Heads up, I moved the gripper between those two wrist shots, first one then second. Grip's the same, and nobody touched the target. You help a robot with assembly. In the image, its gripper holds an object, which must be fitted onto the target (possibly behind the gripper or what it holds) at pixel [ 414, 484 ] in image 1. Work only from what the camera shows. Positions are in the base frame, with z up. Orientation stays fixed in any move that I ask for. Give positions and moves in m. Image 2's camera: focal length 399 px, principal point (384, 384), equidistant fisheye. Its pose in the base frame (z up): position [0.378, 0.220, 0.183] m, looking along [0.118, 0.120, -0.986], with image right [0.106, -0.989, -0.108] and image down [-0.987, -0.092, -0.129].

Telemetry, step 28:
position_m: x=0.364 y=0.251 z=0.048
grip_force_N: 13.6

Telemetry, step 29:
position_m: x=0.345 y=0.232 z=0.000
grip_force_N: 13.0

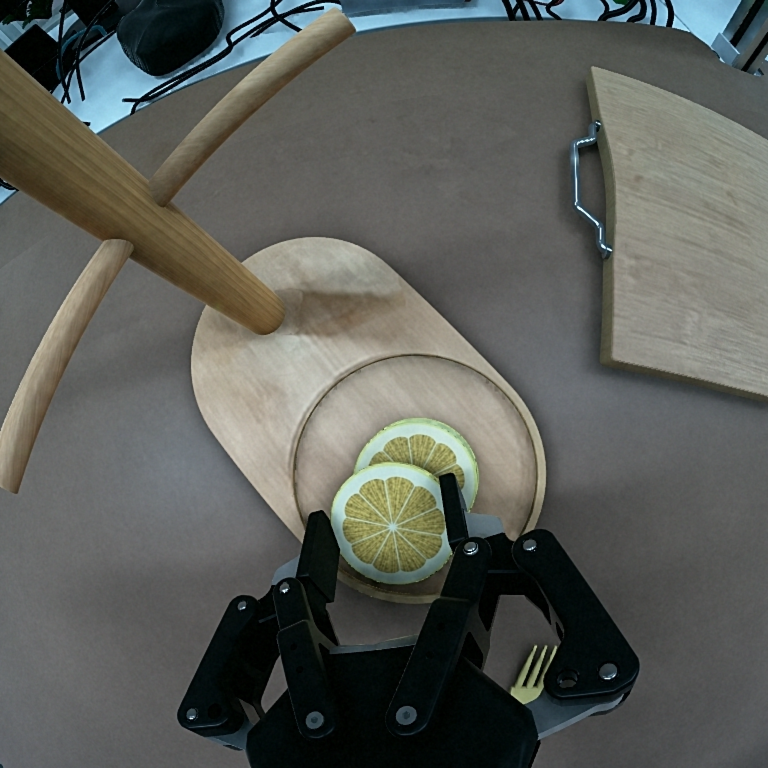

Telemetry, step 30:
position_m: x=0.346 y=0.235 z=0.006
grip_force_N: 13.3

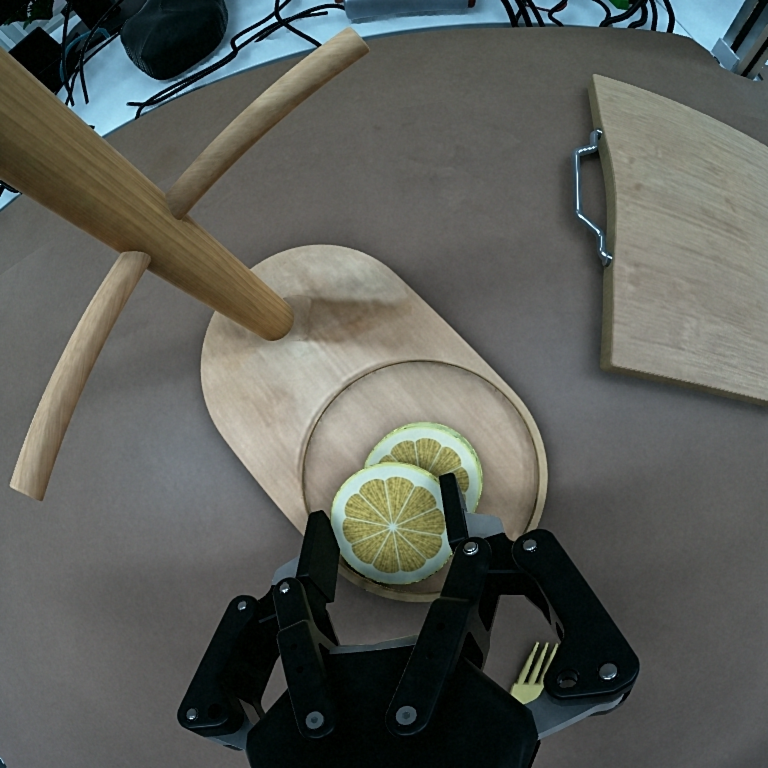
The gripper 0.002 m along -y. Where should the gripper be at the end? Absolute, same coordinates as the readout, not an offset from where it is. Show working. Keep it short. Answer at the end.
Now at x=0.346 y=0.235 z=0.006
Move by x=0.000 y=-0.002 z=0.000
x: 0.346 + 0.000 = 0.346
y: 0.235 - 0.002 = 0.233
z: 0.006 + 0.000 = 0.006
Answer: x=0.346 y=0.233 z=0.006

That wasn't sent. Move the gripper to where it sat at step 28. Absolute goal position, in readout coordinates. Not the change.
x=0.364 y=0.251 z=0.048
